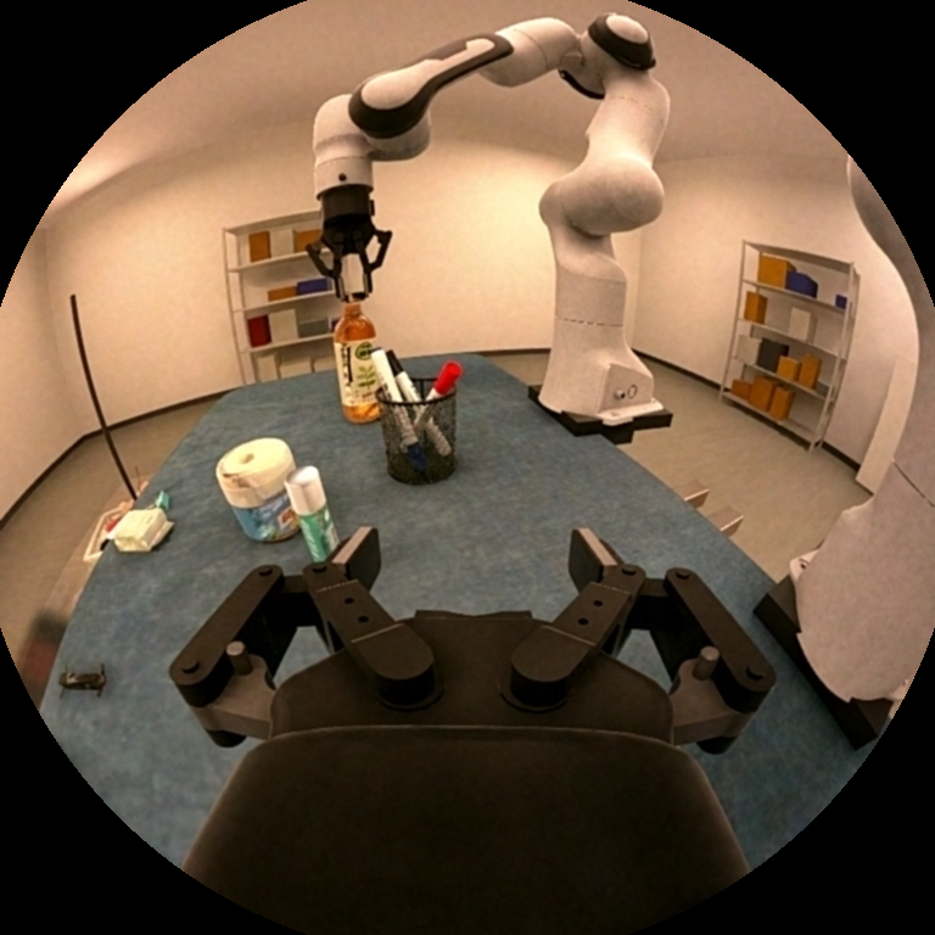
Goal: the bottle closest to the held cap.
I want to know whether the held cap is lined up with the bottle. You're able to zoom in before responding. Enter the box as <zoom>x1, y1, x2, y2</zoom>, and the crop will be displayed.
<zoom>270, 230, 400, 360</zoom>
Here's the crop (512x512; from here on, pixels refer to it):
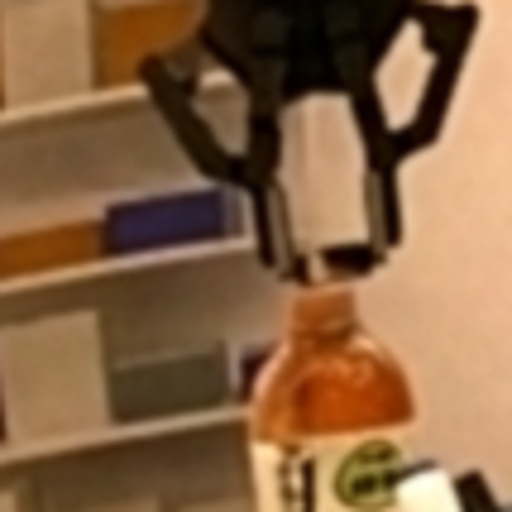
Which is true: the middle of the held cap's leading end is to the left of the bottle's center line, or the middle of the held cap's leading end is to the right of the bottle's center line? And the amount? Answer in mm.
Right, 6.0 mm
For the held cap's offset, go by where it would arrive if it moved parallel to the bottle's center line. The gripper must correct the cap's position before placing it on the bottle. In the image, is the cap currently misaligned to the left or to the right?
To the right
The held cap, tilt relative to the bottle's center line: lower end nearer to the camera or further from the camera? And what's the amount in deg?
Nearer, 6.0°
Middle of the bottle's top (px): (321, 292)
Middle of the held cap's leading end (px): (336, 282)
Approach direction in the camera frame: [0.01, 0.85, 0.52]
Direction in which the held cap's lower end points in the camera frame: [0.10, 0.89, 0.45]
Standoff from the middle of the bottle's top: 2.4 mm
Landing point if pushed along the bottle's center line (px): (337, 288)
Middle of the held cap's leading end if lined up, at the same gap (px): (321, 286)
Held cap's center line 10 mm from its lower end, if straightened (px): (334, 258)
